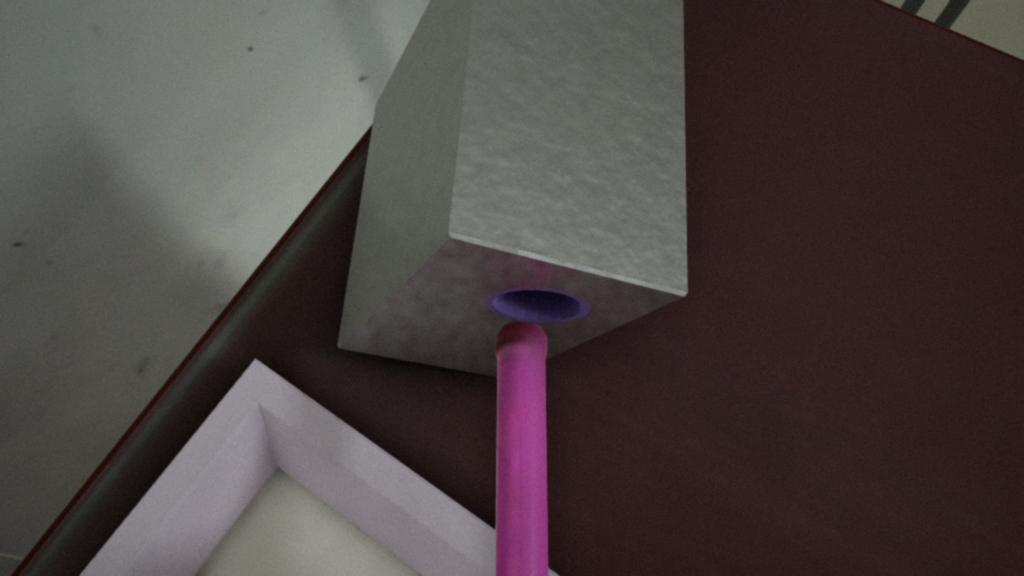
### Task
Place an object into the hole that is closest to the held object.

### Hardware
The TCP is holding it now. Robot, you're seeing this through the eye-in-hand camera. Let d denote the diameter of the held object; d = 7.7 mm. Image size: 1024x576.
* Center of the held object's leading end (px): (521, 328)
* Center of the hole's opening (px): (537, 306)
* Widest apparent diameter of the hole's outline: 90 px
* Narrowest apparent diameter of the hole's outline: 30 px
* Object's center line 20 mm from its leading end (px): (521, 461)
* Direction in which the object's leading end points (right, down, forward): [0.00, -0.93, 0.36]
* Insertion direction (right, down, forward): [0.07, -0.93, 0.35]
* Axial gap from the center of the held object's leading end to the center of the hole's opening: 3.0 mm
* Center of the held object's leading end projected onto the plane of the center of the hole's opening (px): (522, 309)
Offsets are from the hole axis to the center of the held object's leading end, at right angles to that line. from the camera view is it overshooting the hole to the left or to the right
to the left
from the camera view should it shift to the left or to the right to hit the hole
to the right
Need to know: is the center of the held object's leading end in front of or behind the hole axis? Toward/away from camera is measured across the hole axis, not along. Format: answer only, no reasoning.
Behind
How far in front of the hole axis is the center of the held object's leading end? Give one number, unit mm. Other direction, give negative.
-2.0
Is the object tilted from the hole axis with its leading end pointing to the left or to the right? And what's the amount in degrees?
Left, 3.9 degrees
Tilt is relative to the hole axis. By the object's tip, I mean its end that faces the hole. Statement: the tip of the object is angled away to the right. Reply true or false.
false
